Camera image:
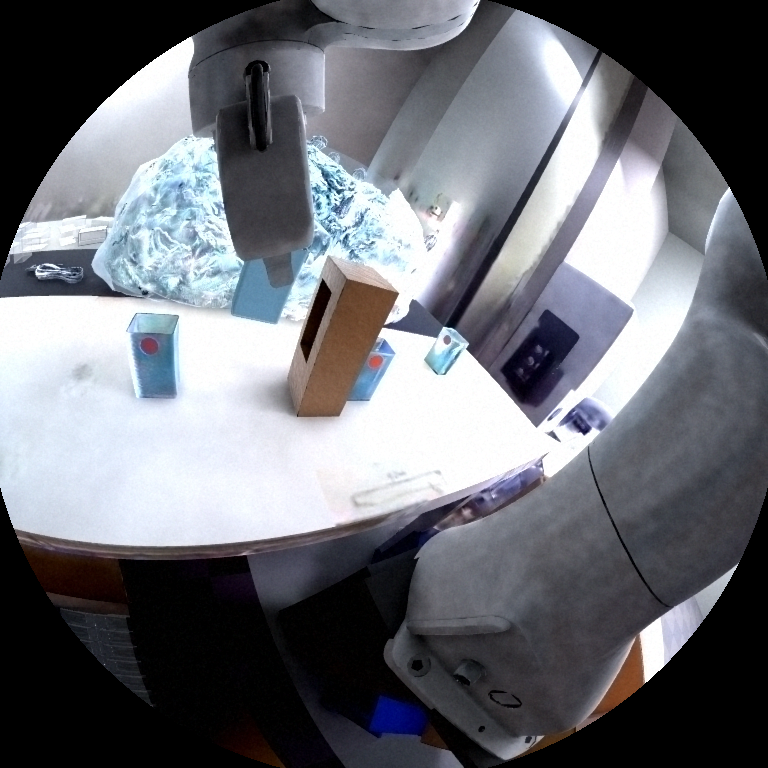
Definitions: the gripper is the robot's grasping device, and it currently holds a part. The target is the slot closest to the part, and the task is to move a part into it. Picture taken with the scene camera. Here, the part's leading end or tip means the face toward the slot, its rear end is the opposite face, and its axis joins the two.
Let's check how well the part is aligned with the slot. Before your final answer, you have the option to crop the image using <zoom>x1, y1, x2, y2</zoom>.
<zoom>170, 120, 440, 390</zoom>
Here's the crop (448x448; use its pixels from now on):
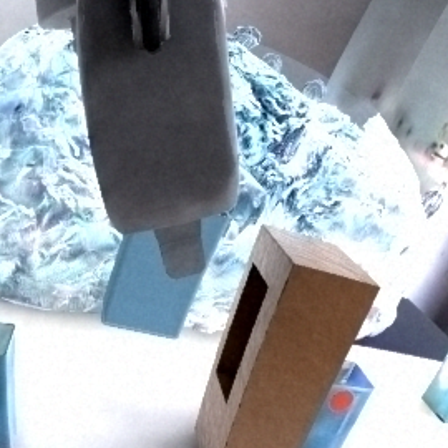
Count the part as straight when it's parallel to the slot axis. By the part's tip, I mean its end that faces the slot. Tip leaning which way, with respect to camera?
Away from the camera.
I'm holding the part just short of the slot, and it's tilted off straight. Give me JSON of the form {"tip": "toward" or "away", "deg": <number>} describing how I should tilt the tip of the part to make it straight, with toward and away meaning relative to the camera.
{"tip": "toward", "deg": 2}
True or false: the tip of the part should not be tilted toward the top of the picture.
False
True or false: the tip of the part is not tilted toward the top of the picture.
True
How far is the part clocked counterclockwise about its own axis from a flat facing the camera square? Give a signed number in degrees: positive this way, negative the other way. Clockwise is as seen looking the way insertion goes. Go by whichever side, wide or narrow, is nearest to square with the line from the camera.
-21
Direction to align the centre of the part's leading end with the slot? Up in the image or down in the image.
down
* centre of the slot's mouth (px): (238, 334)
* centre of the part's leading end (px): (199, 270)
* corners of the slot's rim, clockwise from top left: (253, 261), (268, 287), (226, 405), (215, 371)
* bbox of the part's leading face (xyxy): [174, 201, 231, 341]
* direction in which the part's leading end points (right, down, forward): [0.77, 0.12, 0.62]
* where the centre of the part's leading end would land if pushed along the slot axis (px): (244, 279)
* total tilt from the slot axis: 6°
